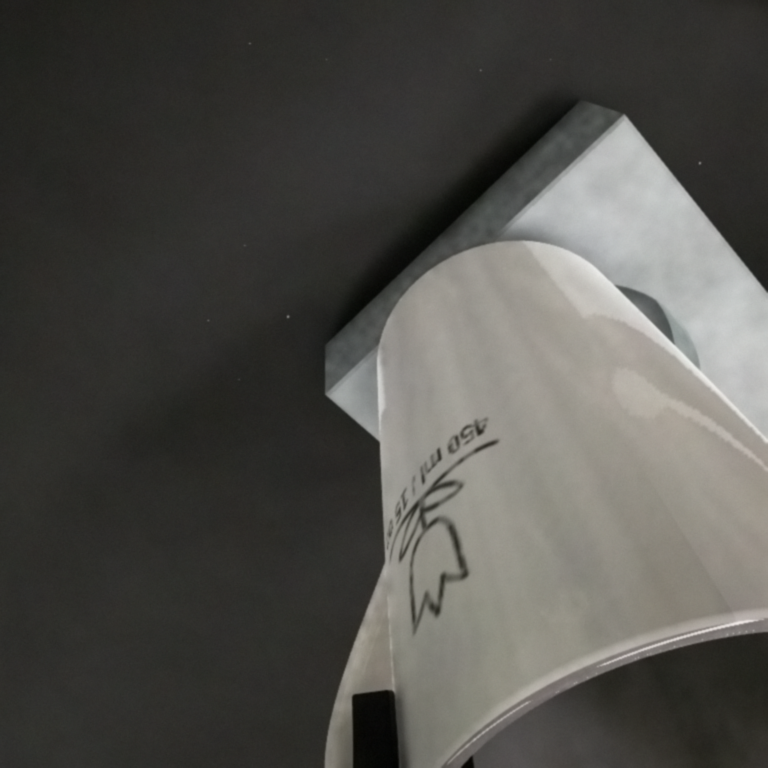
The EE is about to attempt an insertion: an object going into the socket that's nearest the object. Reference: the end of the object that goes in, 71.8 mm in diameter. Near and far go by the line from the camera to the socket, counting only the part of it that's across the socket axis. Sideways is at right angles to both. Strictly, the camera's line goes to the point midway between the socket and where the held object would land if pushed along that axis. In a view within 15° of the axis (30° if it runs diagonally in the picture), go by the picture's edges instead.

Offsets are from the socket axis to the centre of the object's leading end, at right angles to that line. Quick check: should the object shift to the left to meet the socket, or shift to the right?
It should shift to the right.

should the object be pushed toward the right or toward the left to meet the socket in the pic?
toward the right

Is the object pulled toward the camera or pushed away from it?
pulled

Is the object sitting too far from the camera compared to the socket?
No

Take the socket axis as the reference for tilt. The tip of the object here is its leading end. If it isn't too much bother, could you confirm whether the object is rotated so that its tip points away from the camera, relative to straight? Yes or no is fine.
No

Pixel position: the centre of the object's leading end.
(500, 353)

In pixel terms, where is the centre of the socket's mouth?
(578, 402)

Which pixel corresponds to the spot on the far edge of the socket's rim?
(629, 490)

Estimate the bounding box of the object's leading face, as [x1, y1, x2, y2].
[377, 238, 621, 450]

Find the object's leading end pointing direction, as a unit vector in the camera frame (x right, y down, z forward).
[-0.11, -0.55, 0.83]

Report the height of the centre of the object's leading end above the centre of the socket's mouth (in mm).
6.3

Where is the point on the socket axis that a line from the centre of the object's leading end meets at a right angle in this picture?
(584, 411)

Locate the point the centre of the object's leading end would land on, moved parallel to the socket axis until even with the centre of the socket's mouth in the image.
(495, 345)
